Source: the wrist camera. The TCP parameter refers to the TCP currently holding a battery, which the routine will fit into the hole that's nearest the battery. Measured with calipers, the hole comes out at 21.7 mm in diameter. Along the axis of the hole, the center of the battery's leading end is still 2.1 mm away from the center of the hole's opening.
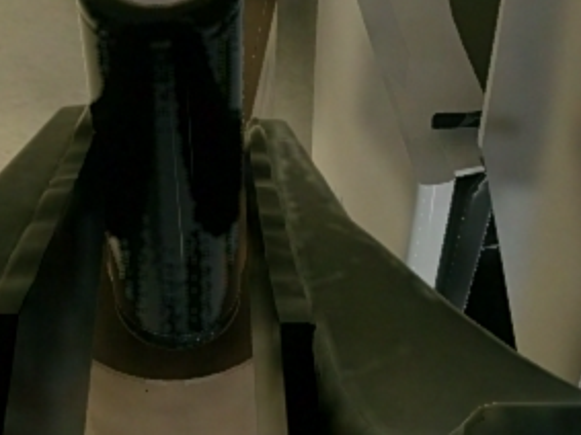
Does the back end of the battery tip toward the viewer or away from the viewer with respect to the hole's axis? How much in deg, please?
1.3° away
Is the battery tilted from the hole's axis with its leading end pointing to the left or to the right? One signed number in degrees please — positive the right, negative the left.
-0.9
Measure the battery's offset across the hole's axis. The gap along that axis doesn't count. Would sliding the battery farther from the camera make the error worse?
No
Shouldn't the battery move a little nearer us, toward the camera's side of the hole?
No
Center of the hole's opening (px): x=175, y=249
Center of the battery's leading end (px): x=177, y=295
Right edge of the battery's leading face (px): x=240, y=289
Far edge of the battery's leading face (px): x=173, y=241
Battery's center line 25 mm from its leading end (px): x=172, y=190
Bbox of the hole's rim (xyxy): [105, 190, 245, 314]
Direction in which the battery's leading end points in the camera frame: [0.01, 0.76, 0.65]
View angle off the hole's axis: 32.7°
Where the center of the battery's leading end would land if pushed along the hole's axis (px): x=178, y=303
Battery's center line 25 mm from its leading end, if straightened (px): x=169, y=194
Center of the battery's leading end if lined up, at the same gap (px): x=175, y=242
